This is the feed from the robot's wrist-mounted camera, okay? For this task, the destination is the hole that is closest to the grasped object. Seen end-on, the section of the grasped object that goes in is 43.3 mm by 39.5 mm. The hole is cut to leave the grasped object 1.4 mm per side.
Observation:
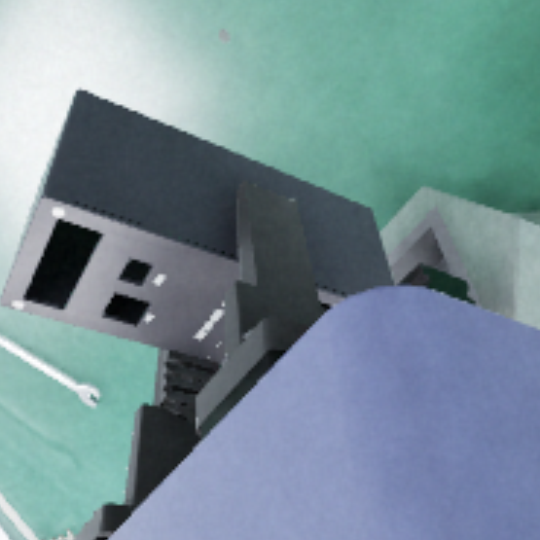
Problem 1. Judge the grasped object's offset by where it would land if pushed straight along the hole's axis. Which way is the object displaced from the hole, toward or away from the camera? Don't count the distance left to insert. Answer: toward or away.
toward
